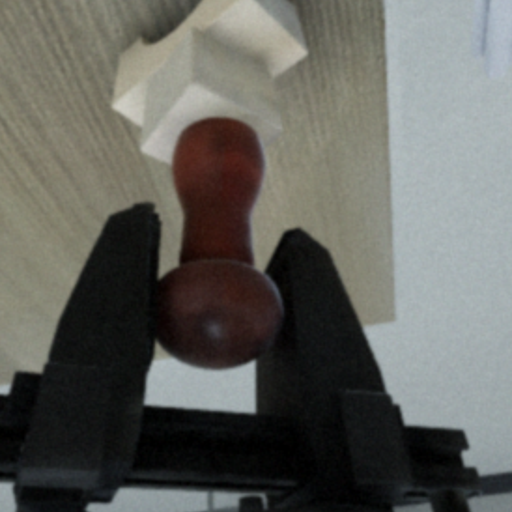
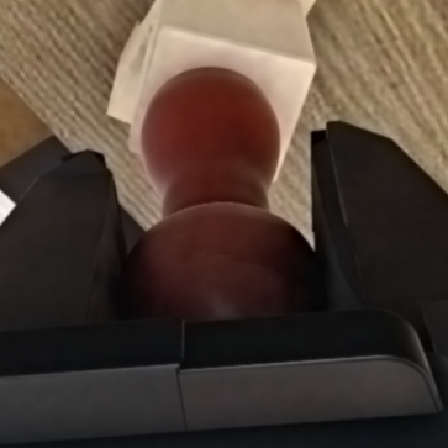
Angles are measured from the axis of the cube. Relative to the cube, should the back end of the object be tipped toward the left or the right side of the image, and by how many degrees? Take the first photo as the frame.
Toward the right side, 4 degrees
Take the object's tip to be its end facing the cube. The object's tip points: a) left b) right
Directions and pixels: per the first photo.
b
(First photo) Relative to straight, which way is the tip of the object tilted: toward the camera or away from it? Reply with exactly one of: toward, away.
toward
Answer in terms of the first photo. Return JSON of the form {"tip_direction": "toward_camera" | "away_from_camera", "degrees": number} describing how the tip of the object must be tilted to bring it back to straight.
{"tip_direction": "away_from_camera", "degrees": 2}
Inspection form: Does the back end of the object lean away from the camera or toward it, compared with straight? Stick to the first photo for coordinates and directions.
The back end leans 2° away from the camera.
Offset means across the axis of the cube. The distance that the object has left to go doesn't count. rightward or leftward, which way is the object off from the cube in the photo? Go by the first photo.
rightward
